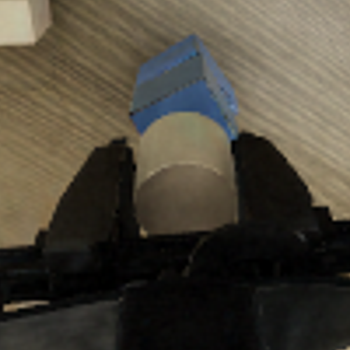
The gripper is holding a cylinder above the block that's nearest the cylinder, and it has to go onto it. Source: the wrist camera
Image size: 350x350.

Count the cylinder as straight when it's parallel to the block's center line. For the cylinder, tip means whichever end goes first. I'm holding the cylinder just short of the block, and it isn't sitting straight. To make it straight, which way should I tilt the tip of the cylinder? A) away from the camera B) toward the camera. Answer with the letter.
A
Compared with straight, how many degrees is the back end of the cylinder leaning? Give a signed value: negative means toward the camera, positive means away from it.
+5.7°
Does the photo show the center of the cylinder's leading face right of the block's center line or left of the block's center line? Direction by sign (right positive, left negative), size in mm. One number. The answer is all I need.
-0.3
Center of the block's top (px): (185, 132)
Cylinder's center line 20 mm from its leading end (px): (186, 187)
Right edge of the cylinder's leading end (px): (231, 152)
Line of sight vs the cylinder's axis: 30.2°
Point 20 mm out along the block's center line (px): (186, 157)
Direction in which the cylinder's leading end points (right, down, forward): [-0.09, -0.55, 0.83]
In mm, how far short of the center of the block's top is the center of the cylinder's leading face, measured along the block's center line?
Unclear at this size: about 10 to 31 mm. A closer look would help.
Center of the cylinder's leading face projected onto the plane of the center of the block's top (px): (184, 133)
